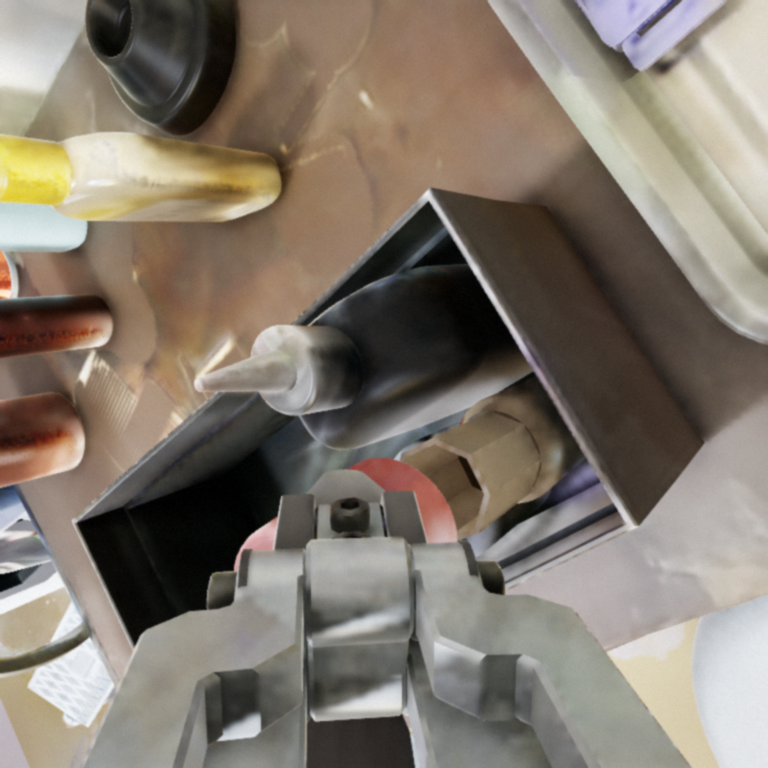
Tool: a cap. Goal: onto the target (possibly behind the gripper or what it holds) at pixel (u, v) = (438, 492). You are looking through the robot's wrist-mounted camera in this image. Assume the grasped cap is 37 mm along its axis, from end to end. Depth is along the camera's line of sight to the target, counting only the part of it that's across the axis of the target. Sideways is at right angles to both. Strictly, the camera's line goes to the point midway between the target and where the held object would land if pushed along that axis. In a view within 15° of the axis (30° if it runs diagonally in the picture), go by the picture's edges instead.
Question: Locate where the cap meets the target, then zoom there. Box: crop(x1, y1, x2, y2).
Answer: crop(310, 410, 540, 640)
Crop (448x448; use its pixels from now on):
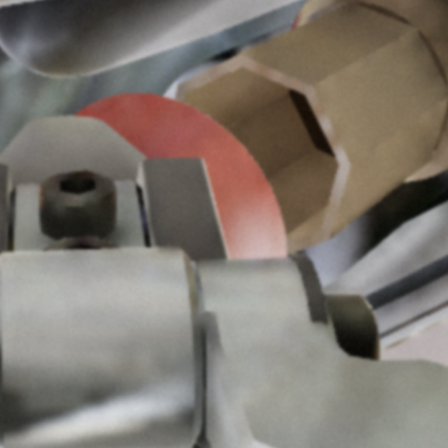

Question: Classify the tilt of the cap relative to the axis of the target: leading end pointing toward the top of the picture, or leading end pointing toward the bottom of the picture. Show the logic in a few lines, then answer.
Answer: Leading end at [163, 220]
10 mm back along its center line: [118, 257]
If it were straight, that would be at [114, 250]
The difference has a component of 7.9 px toward the bottom of the picture
At about 9.36 px/mm, that's 7.9 / 9.36 = 0.8 mm
Its rear end leans asin(0.8 / 10) = 5° that way, so its leading end points toward the top of the picture
Answer: Up

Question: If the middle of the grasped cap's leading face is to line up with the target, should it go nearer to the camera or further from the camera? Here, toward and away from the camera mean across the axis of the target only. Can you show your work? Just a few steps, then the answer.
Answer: Leading end at [163, 220], target at [251, 159]
Gap along the axis ≈ 16.6 mm
Pushed straight on, it lands at [234, 177]
Its miss has a component of 23.7 px further from the camera
Scale that way ≈ 6.63 px/mm
Offset = 23.7 / 6.63 = 3.6 mm
Answer: Nearer

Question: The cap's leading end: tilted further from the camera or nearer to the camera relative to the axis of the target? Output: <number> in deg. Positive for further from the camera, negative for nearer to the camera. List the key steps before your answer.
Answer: Leading end at [163, 220]
10 mm back along its center line: [118, 257]
If it were straight, that would be at [114, 250]
The difference has a component of 0.2 px nearer to the camera
At about 7.03 px/mm, that's 0.2 / 7.03 = 0.0 mm
Its rear end leans asin(0.0 / 10) = 0° that way
Answer: 0
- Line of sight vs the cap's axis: 39°
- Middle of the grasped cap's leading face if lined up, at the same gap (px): [181, 202]
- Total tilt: 5°
